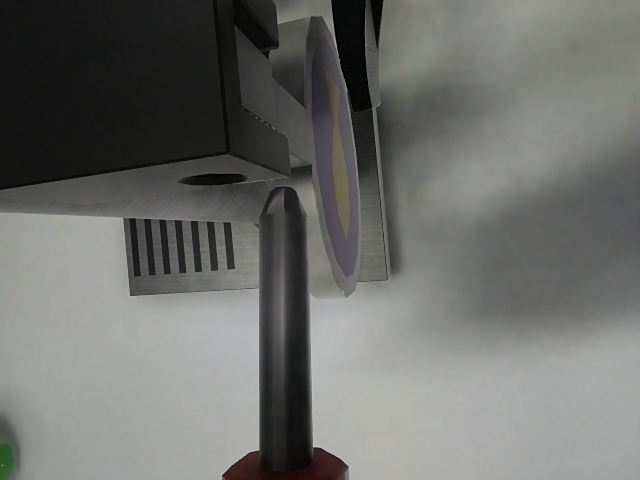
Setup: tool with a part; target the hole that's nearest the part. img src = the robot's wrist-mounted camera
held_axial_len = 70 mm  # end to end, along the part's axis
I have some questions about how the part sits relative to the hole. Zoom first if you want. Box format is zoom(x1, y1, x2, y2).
zoom(120, 130, 460, 470)
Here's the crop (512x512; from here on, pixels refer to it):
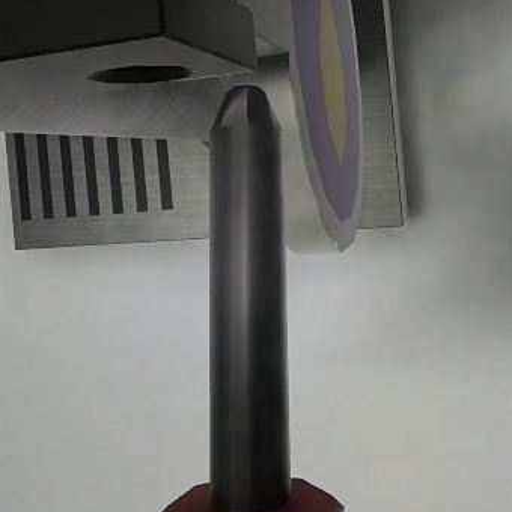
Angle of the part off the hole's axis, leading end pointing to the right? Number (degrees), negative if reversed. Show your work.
Leading end at (246, 89)
30 mm back along its center line: (250, 446)
If it were straight, that would be at (276, 424)
The difference has a component of 31.4 px to the left
At about 11.83 px/mm, that's 31.4 / 11.83 = 2.7 mm
Its tail end leans asin(2.7 / 30) = 5° that way, so its leading end points to the right
Answer: 5
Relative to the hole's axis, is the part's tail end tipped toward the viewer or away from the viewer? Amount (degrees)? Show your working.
Leading end at (246, 89)
30 mm back along its center line: (250, 446)
If it were straight, that would be at (276, 424)
The difference has a component of 23.7 px toward the viewer
At about 4.95 px/mm, that's 23.7 / 4.95 = 4.8 mm
Its tail end leans asin(4.8 / 30) = 9° that way, so its leading end points away from the viewer
Answer: 9° toward
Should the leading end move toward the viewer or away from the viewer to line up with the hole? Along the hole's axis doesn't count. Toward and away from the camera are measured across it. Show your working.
Leading end at (246, 89), hole at (142, 71)
Gap along the axis ≈ 2.6 mm
Pushed straight in, it lands at (243, 60)
Its miss has a component of 4.6 px toward the viewer
Scale that way ≈ 1.95 px/mm
Offset = 4.6 / 1.95 = 2.4 mm
Answer: away
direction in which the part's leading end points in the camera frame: [-0.03, -0.98, 0.17]
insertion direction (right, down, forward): [-0.09, -1.00, 0.00]
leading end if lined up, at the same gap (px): (145, 99)
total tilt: 11°
